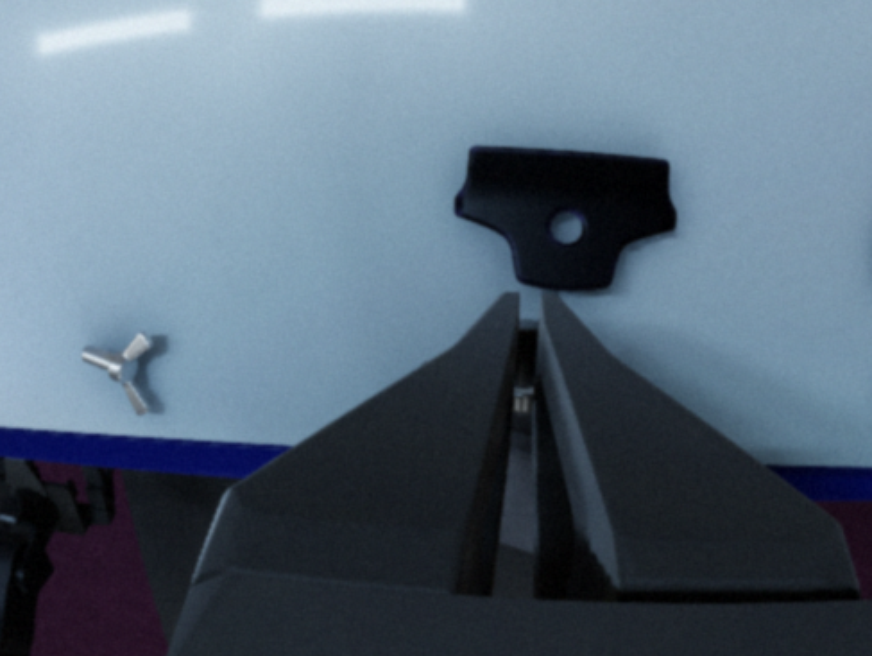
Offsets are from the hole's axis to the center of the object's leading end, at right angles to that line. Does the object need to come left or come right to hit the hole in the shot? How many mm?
Right, 6 mm
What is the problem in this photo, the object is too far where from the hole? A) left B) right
A
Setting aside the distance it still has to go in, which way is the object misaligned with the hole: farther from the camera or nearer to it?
Nearer
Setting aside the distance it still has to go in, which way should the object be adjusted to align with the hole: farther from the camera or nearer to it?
Farther
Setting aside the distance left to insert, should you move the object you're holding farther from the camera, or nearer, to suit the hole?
Farther
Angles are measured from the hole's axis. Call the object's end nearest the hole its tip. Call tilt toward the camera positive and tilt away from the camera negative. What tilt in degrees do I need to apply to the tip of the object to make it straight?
-3°
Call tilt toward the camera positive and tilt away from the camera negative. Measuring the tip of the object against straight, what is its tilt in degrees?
+3°
